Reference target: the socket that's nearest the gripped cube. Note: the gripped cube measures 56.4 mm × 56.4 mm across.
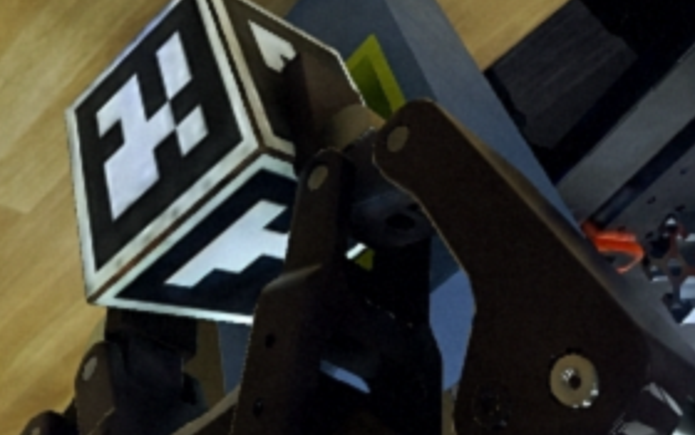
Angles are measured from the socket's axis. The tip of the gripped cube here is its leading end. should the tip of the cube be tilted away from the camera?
no
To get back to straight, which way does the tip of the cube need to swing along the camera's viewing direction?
Toward the camera
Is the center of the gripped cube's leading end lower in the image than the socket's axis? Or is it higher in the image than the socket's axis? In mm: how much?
Lower, 4.0 mm
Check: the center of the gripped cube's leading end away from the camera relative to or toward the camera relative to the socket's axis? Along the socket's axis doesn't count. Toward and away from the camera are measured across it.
Toward
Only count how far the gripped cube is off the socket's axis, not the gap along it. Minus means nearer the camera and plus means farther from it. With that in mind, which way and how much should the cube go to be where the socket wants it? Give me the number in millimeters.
+9.1 mm
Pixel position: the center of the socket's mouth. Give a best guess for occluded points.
(331, 178)
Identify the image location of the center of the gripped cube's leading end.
(303, 182)
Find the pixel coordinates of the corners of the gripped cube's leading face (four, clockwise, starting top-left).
(214, 162), (338, 50), (421, 208), (264, 328)
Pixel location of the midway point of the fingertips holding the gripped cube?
(235, 147)
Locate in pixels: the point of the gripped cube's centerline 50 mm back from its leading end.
(166, 133)
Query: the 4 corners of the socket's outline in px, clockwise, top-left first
(367, 53), (429, 194), (292, 317), (261, 166)
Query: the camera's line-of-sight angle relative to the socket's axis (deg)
53 deg
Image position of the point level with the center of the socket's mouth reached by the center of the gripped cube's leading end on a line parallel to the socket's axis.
(344, 197)
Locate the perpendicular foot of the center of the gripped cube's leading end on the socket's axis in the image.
(291, 162)
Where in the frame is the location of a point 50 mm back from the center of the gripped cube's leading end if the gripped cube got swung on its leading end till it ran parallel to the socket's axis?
(148, 124)
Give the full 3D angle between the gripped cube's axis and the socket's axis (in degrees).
12 deg
